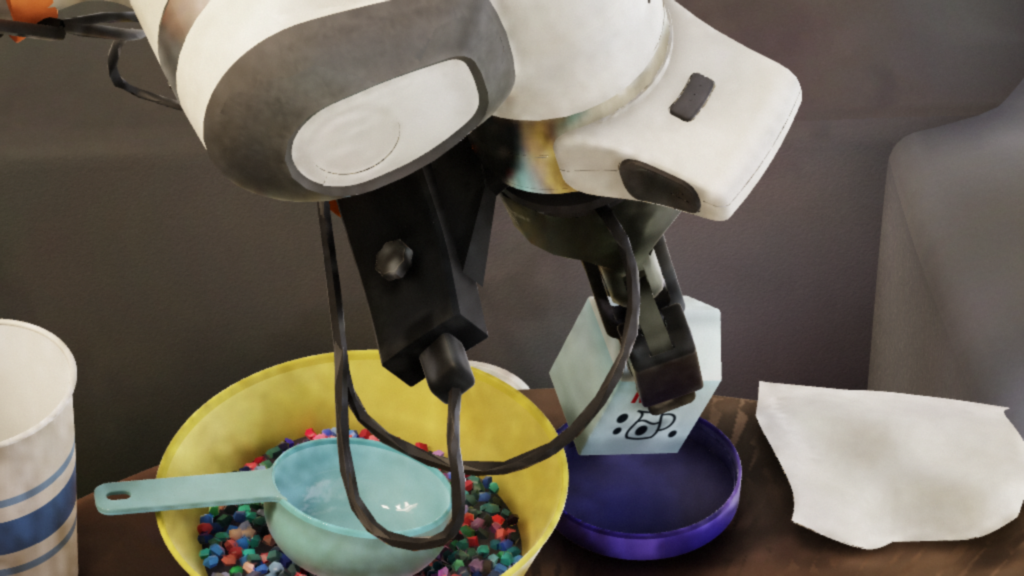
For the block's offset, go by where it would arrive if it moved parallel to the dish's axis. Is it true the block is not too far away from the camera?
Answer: No

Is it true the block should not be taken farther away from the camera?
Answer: Yes

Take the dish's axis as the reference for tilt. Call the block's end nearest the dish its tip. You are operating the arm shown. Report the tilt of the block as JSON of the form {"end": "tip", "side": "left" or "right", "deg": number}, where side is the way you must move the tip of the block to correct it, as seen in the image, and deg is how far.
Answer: {"end": "tip", "side": "right", "deg": 20}

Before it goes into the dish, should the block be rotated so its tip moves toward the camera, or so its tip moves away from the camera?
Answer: It should be rotated so its tip moves toward the camera.

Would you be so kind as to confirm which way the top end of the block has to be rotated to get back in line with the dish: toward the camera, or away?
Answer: Away

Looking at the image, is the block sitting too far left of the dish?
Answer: Yes

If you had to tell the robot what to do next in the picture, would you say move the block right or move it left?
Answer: I'd say move it right.
